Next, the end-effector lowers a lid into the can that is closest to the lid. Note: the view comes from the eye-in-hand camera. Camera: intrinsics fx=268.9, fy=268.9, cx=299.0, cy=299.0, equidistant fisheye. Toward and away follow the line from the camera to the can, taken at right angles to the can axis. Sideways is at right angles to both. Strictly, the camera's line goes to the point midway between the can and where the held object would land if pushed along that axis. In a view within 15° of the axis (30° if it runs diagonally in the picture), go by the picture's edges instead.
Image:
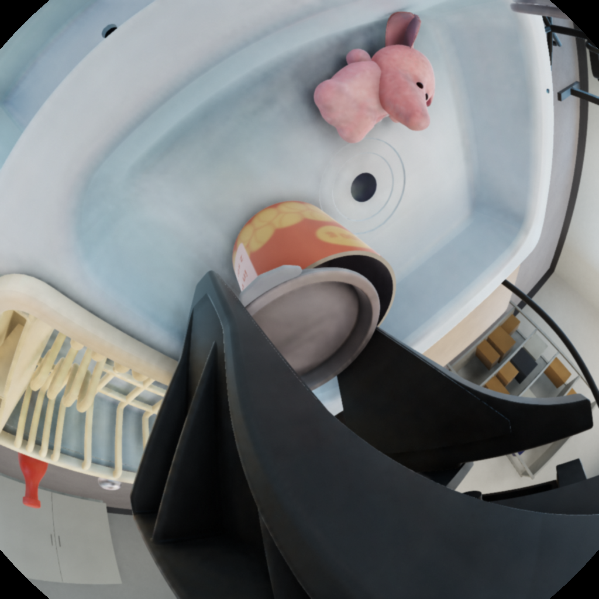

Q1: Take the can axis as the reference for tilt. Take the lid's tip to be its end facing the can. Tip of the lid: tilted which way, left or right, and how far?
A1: 3° to the left

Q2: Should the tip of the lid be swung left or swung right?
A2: It should be swung right.

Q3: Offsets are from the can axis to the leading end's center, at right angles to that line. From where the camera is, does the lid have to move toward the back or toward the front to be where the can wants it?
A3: back

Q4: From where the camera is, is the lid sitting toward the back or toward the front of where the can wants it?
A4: front

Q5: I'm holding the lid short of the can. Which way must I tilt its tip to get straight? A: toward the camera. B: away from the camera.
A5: B

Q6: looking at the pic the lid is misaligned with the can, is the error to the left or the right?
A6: to the left

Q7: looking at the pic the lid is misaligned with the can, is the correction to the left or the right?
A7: to the right

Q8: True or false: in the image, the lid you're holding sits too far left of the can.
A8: True
